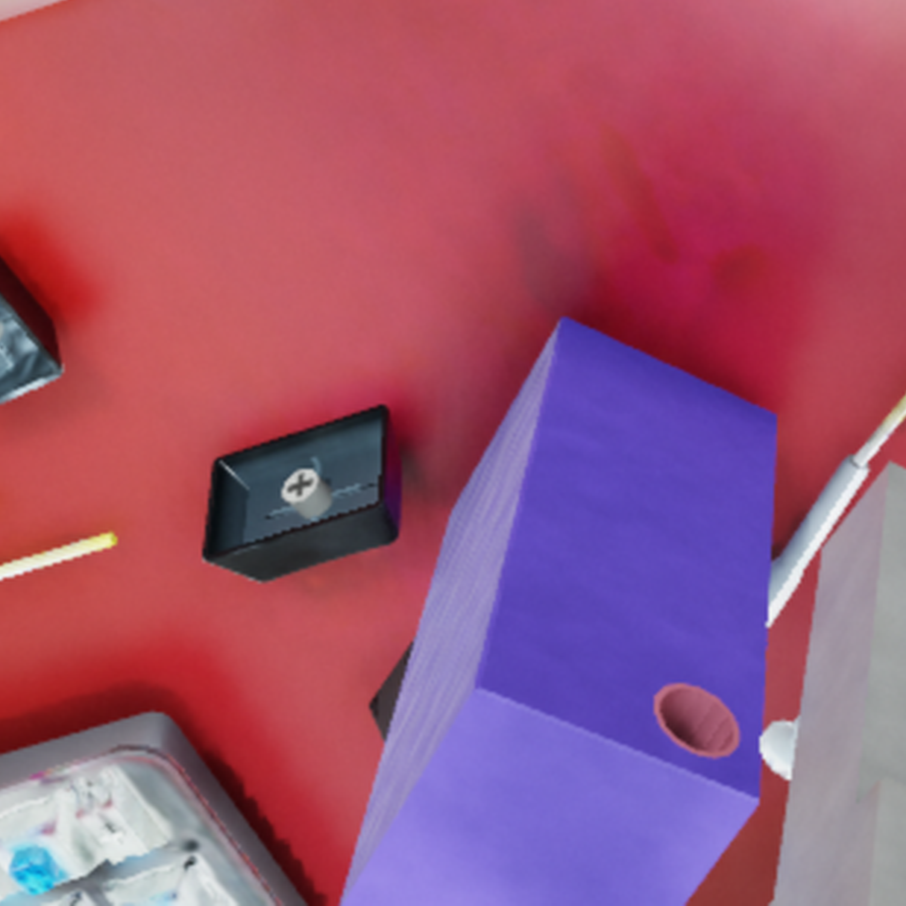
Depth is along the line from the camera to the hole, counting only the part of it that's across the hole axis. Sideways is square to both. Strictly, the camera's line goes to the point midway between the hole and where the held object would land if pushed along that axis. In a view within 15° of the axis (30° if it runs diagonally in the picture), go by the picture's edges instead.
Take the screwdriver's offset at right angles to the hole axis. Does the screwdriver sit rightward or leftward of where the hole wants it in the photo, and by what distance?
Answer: Rightward, 10.3 mm
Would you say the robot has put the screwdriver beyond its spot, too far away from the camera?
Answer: No
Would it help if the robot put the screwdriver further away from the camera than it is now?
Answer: Yes
